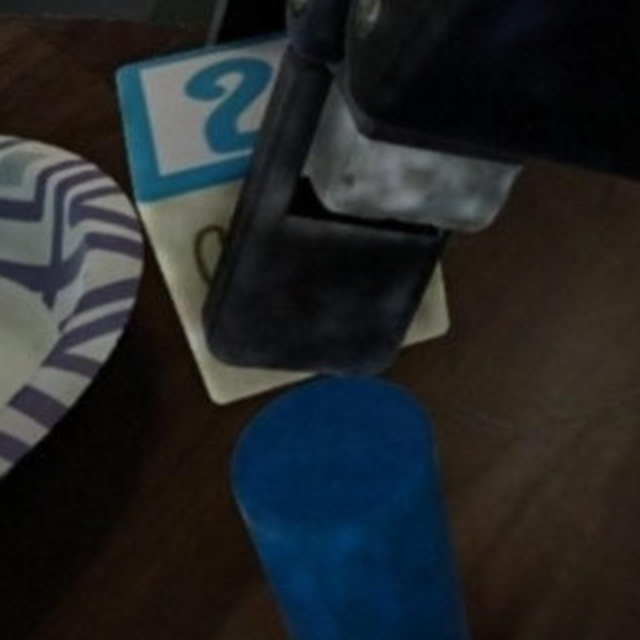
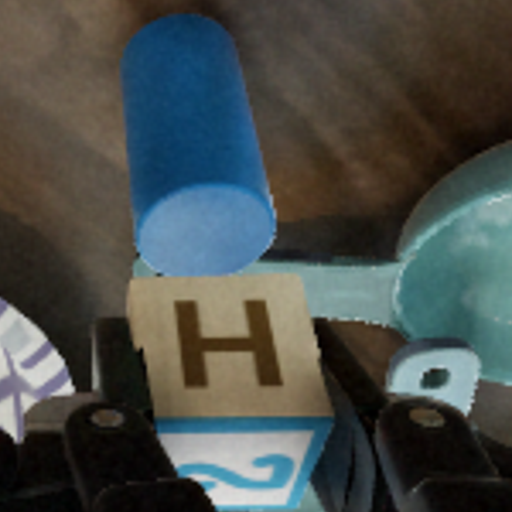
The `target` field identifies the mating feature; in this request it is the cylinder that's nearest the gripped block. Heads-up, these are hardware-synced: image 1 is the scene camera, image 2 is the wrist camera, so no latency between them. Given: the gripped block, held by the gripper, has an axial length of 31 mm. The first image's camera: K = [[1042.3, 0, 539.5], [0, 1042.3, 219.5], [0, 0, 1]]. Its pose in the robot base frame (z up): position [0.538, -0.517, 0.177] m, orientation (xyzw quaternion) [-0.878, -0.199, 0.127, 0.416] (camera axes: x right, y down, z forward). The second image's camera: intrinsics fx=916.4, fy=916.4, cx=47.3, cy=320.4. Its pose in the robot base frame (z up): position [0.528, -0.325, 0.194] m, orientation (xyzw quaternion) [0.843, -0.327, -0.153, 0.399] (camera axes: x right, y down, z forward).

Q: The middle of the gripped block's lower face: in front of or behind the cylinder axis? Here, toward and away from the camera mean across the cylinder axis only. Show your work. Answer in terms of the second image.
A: The second image: leading end at (204, 324), cylinder at (205, 236)
The first image: leading end at (311, 295), cylinder at (331, 446)
Let g be the gap along the axis, d the offset away from the second image's camera, and s the offset to the right in the second image
s ≈ -2.6 mm
In the second image it looks 16.2 mm out along the axis: 0.72 g + 0.69 d + 0.01 s = 16.2
In the first image it looks 2.6 mm across the axis (right is positive): -0.97 d + 0.23 s = 2.6
Solving: g = 25.7 mm, d = -3.3 mm
So: in front
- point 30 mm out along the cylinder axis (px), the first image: (288, 292)
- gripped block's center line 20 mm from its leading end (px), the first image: (276, 173)
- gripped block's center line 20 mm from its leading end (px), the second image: (218, 415)
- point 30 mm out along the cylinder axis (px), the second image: (223, 351)
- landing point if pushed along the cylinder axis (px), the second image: (190, 227)
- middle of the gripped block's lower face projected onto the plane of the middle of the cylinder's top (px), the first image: (344, 424)
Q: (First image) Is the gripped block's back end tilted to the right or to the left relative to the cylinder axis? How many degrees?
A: left, 1 deg
